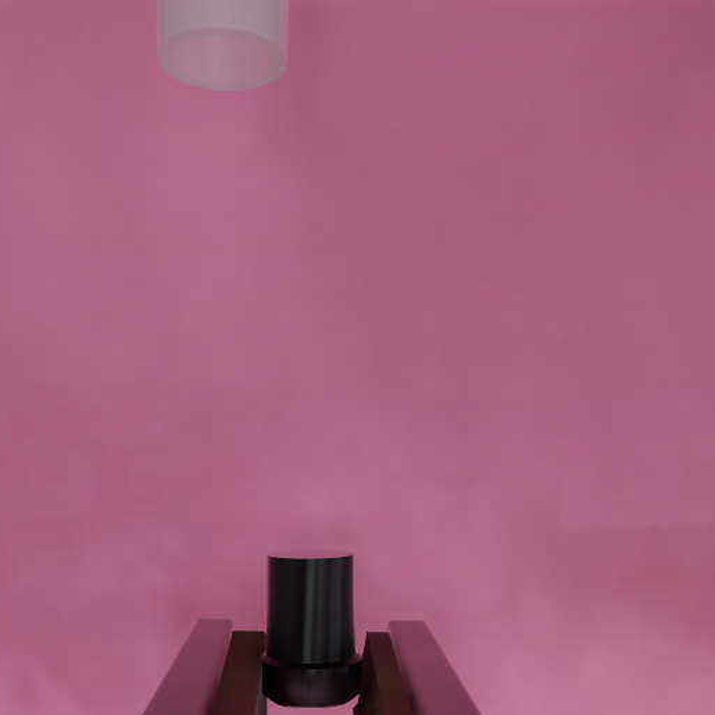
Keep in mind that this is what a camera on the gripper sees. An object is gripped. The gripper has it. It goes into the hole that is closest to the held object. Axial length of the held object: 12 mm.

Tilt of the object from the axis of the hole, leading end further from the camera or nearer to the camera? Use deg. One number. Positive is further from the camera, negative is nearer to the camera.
-1

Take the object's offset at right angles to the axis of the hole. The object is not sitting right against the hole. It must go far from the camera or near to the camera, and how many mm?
Far from the camera, by 2.6 mm.

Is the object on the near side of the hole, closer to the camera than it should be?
Yes

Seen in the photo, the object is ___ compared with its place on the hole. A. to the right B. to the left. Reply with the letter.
A

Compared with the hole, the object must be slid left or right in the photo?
Left

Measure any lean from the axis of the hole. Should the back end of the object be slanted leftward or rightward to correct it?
It should be slanted leftward.

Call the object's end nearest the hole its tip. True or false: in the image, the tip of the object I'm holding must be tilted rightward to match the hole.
True
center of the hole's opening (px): (222, 61)
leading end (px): (309, 553)
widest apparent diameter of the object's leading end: 88 px
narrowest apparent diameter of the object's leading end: 9 px
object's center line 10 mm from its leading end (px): (310, 674)
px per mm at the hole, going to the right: 13.6
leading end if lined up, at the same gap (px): (220, 549)
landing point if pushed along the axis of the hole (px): (323, 46)
